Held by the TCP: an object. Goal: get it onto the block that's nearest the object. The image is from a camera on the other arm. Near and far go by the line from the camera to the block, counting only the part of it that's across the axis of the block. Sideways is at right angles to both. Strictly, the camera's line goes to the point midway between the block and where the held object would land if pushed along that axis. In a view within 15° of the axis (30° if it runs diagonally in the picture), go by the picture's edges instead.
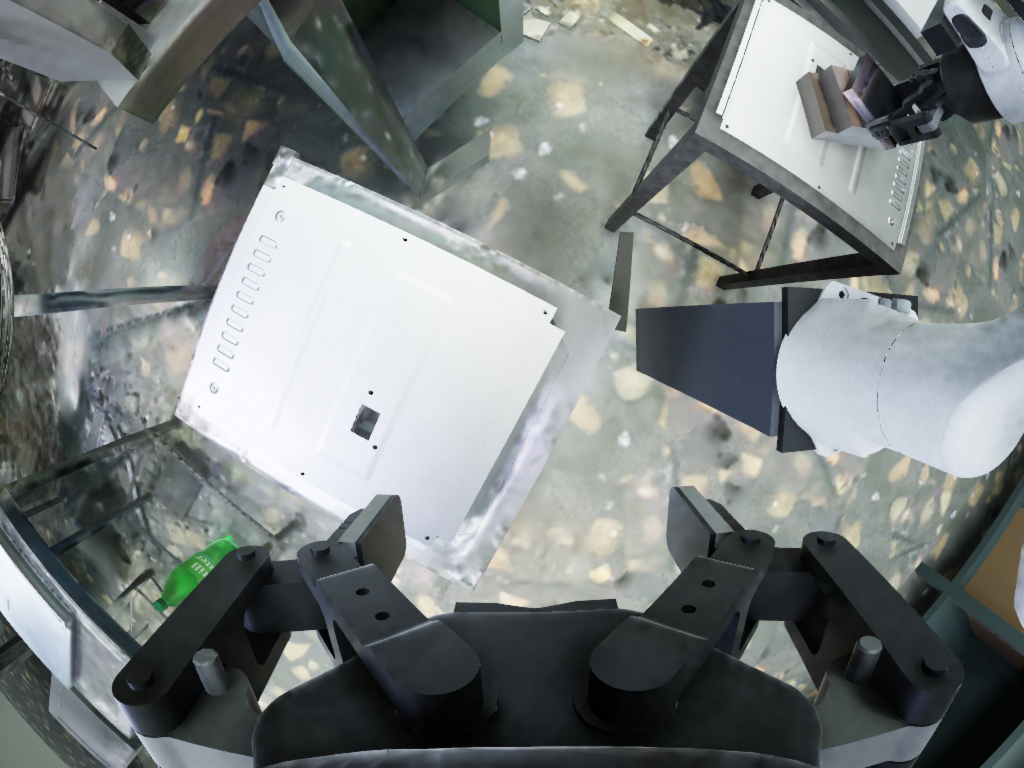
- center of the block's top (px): (868, 100)
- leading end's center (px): (873, 102)
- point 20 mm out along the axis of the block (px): (879, 94)
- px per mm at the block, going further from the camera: 0.5
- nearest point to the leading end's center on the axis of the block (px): (871, 99)
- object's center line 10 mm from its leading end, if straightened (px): (878, 99)
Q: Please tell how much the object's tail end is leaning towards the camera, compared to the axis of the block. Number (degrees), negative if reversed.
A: -2
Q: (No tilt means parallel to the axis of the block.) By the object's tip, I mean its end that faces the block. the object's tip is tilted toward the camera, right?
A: yes
